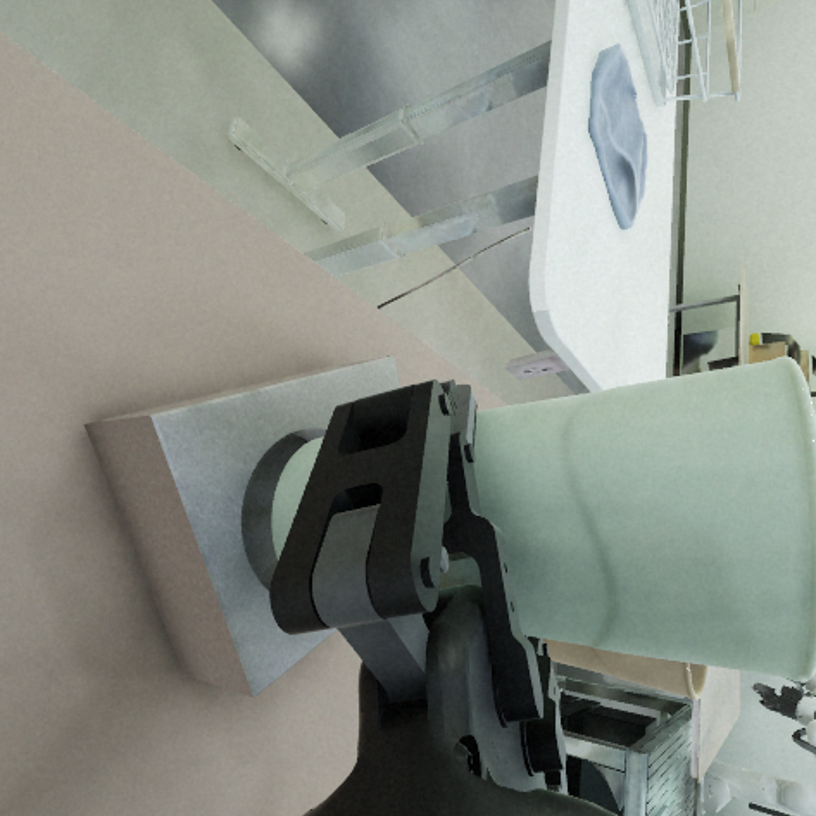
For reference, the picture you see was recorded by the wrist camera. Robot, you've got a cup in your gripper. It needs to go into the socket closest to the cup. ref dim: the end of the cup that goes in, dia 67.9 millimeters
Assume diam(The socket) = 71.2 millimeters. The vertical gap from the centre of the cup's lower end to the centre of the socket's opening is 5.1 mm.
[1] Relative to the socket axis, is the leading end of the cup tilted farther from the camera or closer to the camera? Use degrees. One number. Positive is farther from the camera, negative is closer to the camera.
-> -8.6
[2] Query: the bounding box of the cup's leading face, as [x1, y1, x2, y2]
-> [268, 438, 374, 601]
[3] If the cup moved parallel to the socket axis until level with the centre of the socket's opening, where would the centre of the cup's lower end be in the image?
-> (320, 518)
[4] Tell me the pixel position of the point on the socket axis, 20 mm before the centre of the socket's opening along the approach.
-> (356, 517)
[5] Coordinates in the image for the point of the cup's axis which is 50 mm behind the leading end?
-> (441, 517)
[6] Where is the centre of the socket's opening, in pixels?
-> (320, 516)
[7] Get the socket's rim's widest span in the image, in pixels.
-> 178 px
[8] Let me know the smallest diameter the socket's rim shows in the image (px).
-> 137 px
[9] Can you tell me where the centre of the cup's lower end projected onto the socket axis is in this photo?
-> (329, 516)
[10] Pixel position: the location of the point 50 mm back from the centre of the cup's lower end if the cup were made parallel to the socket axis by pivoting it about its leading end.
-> (430, 523)
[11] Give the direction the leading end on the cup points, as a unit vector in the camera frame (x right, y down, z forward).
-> [-0.92, 0.04, 0.39]
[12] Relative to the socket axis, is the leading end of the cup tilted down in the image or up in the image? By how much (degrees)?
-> Down, 2.3°
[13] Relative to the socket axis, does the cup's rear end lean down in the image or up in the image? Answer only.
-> Up
